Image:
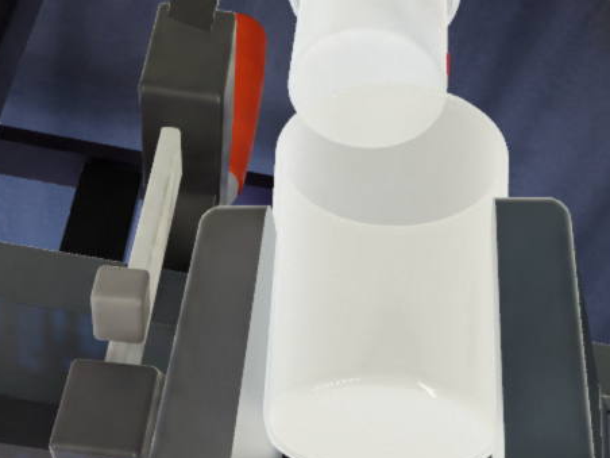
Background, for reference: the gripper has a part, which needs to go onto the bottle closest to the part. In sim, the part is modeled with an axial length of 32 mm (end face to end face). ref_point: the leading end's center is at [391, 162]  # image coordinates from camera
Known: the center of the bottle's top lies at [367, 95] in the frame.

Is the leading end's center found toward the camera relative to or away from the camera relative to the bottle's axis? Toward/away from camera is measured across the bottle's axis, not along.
away
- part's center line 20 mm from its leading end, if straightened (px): [386, 316]
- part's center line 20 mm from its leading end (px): [385, 326]
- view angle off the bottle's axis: 42.3 degrees
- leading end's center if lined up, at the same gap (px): [364, 141]
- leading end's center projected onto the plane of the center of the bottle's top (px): [392, 115]
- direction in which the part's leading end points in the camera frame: [0.05, -0.83, 0.56]
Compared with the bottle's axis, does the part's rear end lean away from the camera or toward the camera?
away
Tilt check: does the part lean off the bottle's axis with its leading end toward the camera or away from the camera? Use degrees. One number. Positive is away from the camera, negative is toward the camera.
-5.0
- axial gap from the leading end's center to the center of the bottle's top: 0.71 cm
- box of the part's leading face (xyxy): [276, 81, 507, 228]
